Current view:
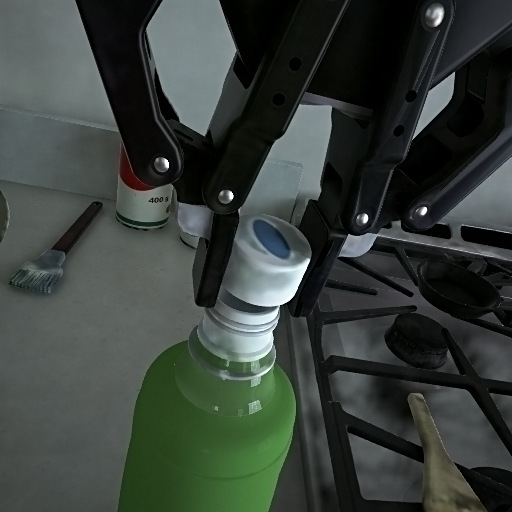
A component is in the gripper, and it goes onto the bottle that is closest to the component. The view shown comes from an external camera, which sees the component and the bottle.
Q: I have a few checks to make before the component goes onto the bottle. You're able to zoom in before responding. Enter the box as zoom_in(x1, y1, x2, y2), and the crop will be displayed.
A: zoom_in(190, 200, 330, 340)
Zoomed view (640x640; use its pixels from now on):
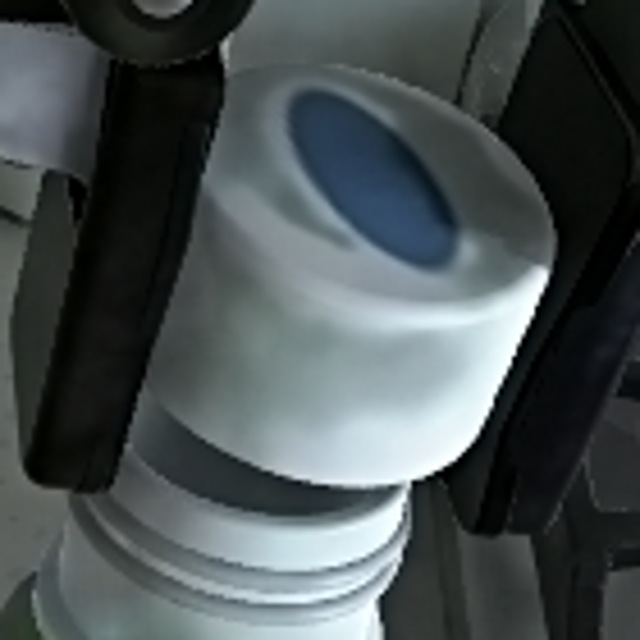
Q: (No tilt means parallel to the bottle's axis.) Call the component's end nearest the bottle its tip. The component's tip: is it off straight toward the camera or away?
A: Away, by 8.2°.
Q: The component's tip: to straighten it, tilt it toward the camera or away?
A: Toward, by 8.2°.
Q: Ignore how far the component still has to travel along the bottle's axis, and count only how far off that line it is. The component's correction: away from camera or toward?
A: Toward the camera.
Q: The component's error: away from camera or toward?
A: Away from the camera.
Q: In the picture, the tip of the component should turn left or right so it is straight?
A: right
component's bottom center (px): x=304, y=345
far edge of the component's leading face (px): x=332, y=234
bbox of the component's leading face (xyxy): [114, 219, 486, 488]
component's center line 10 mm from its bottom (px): x=342, y=248
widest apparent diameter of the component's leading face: 388 px
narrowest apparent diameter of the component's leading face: 244 px
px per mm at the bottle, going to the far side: 7.1
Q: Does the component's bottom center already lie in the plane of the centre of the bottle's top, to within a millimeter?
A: no
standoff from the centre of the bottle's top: 0.0067 m
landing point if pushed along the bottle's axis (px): x=286, y=416
